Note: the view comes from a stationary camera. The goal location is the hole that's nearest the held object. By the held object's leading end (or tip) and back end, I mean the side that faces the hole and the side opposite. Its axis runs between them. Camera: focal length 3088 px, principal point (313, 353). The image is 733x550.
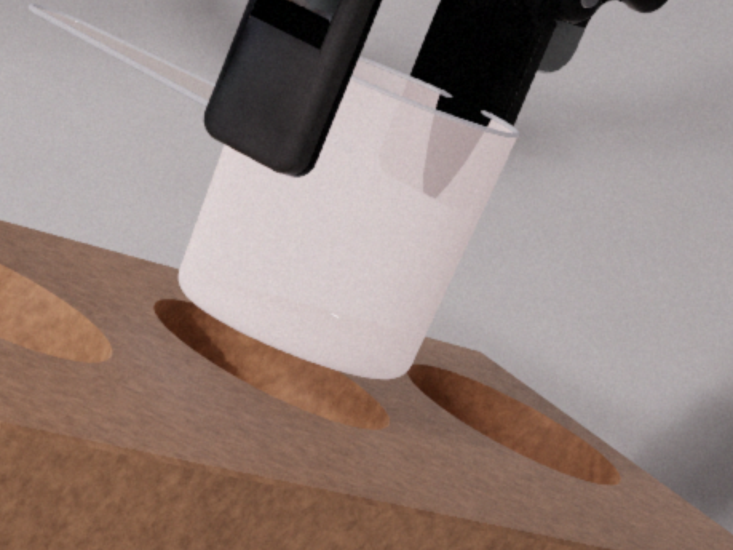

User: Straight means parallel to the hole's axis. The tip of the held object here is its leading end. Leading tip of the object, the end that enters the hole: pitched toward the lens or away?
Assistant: Toward the lens
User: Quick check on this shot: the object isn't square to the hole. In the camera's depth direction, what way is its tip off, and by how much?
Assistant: Toward the camera, 1.9°
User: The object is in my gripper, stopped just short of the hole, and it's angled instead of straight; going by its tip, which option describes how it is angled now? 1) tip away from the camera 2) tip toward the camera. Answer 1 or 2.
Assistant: 2
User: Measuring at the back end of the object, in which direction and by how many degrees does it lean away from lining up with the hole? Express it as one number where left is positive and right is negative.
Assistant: +4.7°
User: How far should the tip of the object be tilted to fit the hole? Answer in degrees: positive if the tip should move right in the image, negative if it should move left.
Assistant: -4.7°
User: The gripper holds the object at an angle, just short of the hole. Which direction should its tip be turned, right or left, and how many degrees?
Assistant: Left, 4.7 degrees
